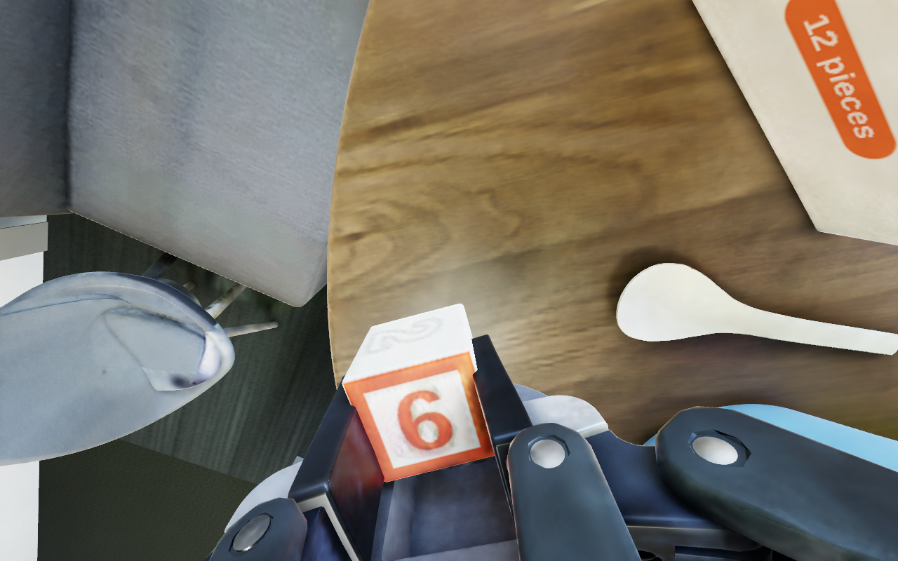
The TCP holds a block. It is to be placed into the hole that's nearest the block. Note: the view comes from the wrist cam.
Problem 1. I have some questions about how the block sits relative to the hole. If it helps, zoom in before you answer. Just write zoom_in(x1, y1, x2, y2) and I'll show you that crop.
zoom_in(290, 211, 640, 561)
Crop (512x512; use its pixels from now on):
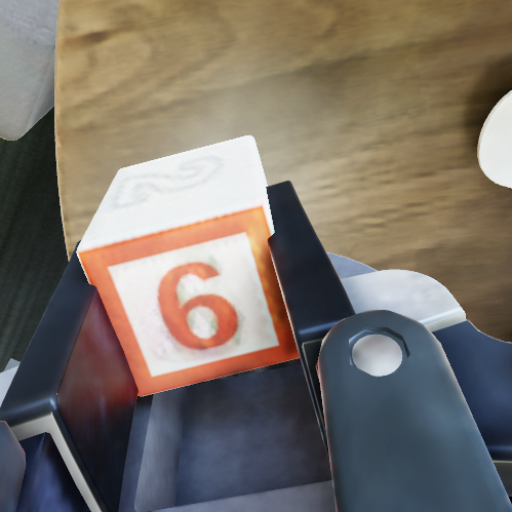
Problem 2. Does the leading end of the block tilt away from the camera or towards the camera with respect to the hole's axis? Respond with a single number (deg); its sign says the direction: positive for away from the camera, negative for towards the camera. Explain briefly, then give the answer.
Leading end at (222, 315)
20 mm back along its center line: (193, 227)
If it were straight, that would be at (196, 230)
The difference has a component of 4.2 px away from the camera
At about 3.03 px/mm, that's 4.2 / 3.03 = 1.4 mm
Its rear end leans asin(1.4 / 20) = 4° that way, so its leading end points towards the camera
Answer: -4
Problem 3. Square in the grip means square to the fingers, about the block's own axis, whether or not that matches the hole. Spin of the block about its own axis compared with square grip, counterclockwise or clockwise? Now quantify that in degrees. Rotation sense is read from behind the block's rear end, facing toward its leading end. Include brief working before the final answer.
Across its leading end, its midline runs from (149, 332) to (296, 297)
Square in the fingers, that would run from (149, 334) to (295, 295)
So it's rolled about 3° clockwise
Answer: clockwise, 3°
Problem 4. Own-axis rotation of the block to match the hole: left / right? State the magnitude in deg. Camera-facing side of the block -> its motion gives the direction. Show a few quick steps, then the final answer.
Across its leading end, its midline runs from (149, 332) to (296, 297)
Matched to the hole, that would run from (150, 330) to (296, 299)
So it's rolled about 2° right
Answer: left, 2°
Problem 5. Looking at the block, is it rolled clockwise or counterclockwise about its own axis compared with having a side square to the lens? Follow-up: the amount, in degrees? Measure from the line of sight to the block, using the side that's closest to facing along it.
clockwise, 13°
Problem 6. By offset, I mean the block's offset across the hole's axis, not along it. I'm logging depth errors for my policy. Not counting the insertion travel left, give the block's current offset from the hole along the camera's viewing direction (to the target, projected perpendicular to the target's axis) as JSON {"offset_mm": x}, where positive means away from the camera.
{"offset_mm": 11.6}
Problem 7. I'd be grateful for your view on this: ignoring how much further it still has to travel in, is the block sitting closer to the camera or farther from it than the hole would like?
farther
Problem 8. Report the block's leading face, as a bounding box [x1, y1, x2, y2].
[135, 251, 310, 401]
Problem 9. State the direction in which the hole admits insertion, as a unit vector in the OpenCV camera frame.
[0.23, 0.92, 0.33]
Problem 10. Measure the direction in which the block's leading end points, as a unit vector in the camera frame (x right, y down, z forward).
[0.26, 0.93, 0.26]
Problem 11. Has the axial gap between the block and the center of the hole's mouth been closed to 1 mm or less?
no
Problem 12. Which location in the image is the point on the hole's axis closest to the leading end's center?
(237, 362)
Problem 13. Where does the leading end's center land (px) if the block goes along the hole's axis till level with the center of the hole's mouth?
(228, 335)
